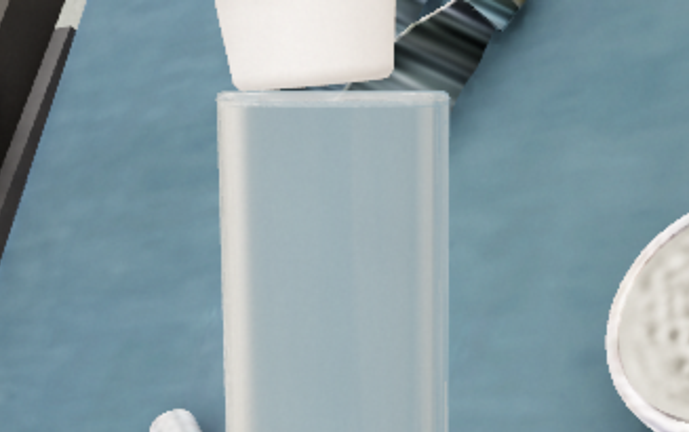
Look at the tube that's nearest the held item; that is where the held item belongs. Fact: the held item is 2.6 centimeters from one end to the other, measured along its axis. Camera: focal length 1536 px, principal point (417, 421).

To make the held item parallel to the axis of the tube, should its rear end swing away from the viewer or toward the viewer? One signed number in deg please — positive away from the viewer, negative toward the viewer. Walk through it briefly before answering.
If it were straight, the held item would be seen about 90° from end-on
It's seen about 91° from end-on
Its rear end leans 91 - 90 = 1° away from the viewer, so its leading end points toward the viewer
Final answer: -1
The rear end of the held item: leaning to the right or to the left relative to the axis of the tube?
Left
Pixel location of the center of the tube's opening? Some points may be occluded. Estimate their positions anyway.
(333, 91)
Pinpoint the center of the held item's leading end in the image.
(314, 84)
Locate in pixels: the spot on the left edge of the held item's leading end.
(233, 91)
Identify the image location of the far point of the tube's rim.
(332, 91)
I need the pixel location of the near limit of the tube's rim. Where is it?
(334, 92)
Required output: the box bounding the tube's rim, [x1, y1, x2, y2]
[230, 91, 436, 92]
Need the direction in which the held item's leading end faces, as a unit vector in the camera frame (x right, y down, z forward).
[0.09, 0.98, 0.19]
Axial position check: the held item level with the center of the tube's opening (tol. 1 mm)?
Yes
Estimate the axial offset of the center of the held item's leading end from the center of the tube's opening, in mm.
0.7 mm
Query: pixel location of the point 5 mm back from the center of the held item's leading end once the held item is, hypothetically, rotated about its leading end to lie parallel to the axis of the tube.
(313, 29)
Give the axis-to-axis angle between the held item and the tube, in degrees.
5°
